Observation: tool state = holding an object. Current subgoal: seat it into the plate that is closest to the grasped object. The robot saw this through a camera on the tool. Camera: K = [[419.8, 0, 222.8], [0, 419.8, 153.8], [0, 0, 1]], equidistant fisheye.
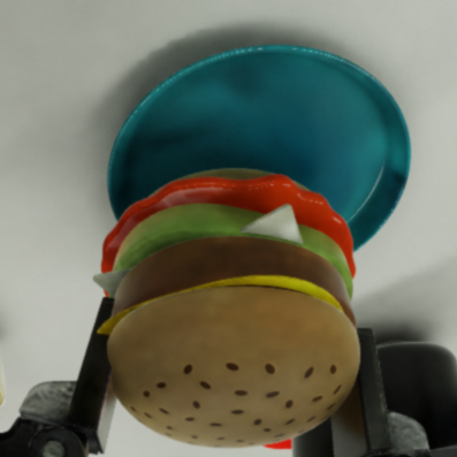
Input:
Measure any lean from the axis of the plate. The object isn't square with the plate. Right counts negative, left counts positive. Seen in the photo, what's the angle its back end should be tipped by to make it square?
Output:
-2°
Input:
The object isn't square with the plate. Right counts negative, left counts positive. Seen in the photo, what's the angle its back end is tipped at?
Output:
2°
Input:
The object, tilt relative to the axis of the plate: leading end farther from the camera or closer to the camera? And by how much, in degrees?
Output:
4 deg farther
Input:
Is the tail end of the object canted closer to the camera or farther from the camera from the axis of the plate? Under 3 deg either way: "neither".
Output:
Closer
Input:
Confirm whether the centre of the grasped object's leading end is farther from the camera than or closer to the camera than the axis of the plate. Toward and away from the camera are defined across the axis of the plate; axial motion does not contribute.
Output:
Farther
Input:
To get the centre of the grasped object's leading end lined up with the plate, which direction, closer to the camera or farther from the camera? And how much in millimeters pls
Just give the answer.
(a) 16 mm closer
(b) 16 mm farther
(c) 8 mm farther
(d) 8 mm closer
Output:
a
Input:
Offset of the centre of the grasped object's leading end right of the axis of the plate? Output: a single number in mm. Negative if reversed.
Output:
-14
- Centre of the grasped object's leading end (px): (231, 251)
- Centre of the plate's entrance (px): (265, 194)
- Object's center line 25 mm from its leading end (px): (233, 312)
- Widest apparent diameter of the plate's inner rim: 299 px
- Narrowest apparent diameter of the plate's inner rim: 229 px
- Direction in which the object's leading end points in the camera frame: [-0.01, -0.53, 0.85]
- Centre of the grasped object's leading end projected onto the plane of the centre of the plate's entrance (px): (229, 235)
